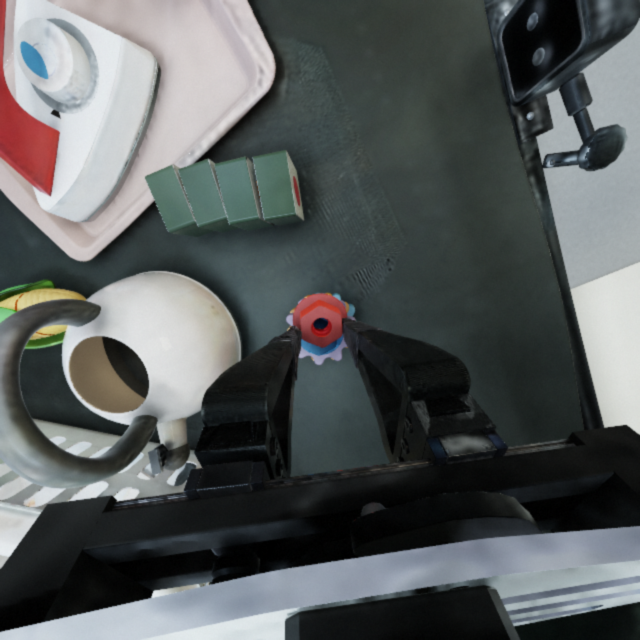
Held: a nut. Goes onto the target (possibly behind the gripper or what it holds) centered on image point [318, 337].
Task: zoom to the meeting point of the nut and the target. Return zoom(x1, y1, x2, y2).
zoom(240, 260, 370, 390)
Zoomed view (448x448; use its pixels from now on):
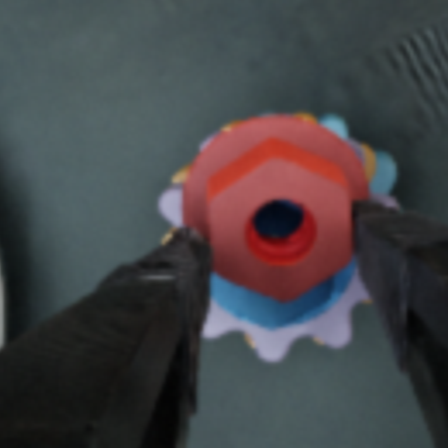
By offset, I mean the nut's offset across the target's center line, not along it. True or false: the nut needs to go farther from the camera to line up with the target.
True
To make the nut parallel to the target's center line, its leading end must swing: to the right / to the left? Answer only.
right
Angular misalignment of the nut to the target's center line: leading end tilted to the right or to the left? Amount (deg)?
left, 11°
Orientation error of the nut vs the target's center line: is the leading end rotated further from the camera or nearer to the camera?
nearer
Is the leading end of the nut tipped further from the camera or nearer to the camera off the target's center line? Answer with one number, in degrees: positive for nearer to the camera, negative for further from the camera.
6
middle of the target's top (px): (269, 265)
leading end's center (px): (276, 204)
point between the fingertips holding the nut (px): (279, 229)
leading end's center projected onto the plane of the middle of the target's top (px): (278, 197)
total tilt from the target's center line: 12°
